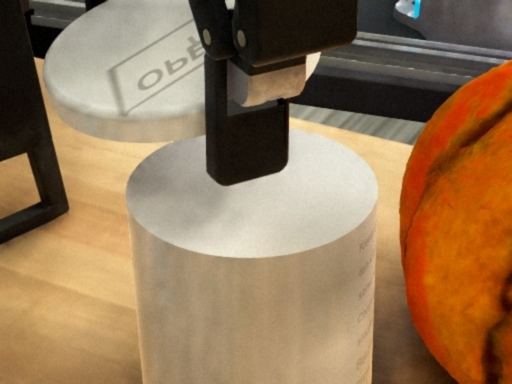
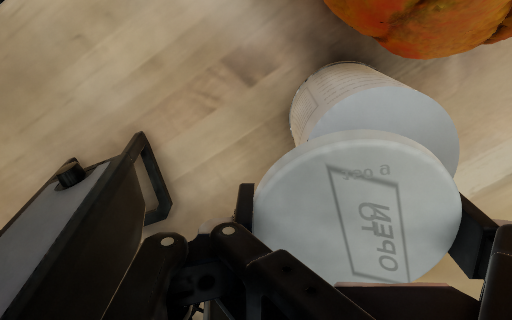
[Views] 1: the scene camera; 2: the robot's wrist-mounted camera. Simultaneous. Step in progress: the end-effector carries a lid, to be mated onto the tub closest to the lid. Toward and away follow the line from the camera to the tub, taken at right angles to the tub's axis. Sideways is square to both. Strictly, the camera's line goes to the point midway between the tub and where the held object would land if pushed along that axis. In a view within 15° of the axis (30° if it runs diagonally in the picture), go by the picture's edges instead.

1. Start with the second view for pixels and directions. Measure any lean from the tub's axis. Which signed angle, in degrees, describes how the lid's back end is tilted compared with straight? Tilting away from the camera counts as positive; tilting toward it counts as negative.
+8°
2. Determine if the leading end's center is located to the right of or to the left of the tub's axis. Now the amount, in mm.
22.8 mm left
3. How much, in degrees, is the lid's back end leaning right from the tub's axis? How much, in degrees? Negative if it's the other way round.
-5
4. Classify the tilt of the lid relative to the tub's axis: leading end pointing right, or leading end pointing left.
right
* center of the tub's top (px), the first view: (251, 185)
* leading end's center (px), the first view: (184, 64)
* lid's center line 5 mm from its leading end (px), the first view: (180, 49)
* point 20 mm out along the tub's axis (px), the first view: (249, 125)
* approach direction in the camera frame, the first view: [0.02, 0.85, 0.53]
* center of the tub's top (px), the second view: (379, 163)
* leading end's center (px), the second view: (349, 217)
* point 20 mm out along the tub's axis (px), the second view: (393, 181)
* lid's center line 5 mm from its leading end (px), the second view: (351, 225)
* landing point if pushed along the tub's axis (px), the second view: (334, 182)
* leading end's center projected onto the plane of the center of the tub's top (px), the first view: (189, 163)
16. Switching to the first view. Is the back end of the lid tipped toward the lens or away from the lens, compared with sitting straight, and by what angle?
Toward the lens, 4°
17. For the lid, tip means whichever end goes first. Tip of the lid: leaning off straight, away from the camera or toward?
Away
